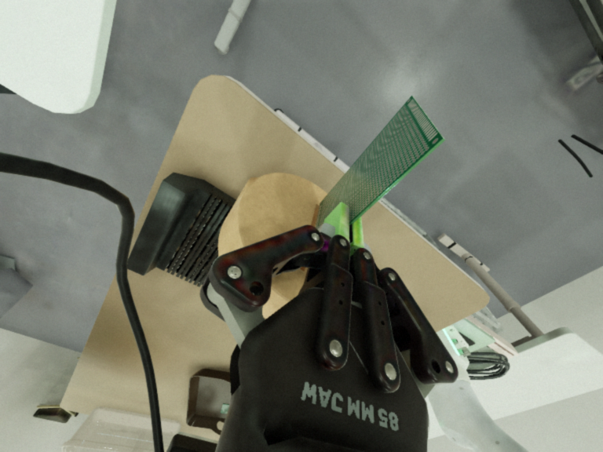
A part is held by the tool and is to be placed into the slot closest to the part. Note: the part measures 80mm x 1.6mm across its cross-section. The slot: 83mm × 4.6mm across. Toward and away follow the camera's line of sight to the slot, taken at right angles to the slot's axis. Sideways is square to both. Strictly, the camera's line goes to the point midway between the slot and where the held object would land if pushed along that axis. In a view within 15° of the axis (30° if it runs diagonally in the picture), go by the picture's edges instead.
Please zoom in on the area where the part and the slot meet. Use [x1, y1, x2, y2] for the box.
[290, 80, 540, 330]
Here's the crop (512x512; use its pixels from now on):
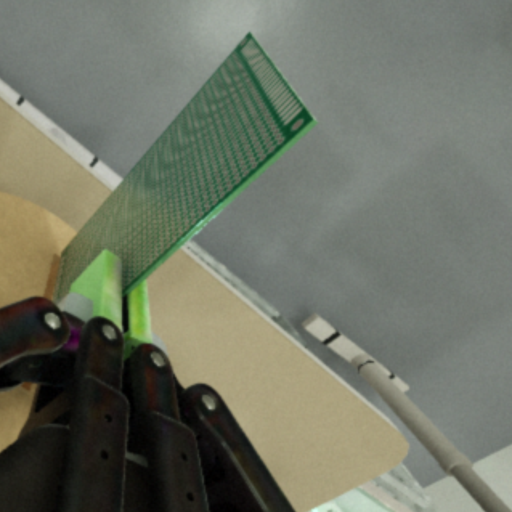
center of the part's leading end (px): [52, 304]
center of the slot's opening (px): [43, 313]
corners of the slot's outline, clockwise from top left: [54, 252], [61, 257], [29, 391], [20, 386]
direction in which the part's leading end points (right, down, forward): [-0.49, 0.57, 0.65]
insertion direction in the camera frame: [-0.57, 0.47, 0.67]
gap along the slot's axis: 5.3 mm
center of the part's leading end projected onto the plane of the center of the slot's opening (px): [45, 309]
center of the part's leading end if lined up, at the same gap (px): [50, 307]

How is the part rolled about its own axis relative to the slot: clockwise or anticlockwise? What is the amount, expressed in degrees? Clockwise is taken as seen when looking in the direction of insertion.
clockwise, 1 degree

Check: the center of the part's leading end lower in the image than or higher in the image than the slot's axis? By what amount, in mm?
higher, 0.8 mm

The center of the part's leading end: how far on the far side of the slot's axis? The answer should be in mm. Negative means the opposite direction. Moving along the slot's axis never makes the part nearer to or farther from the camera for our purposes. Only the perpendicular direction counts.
2.7

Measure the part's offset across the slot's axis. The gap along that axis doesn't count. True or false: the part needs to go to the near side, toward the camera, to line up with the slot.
True

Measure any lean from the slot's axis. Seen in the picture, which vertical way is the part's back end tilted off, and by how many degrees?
Up, 8°

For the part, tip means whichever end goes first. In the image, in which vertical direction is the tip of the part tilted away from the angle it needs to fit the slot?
Down
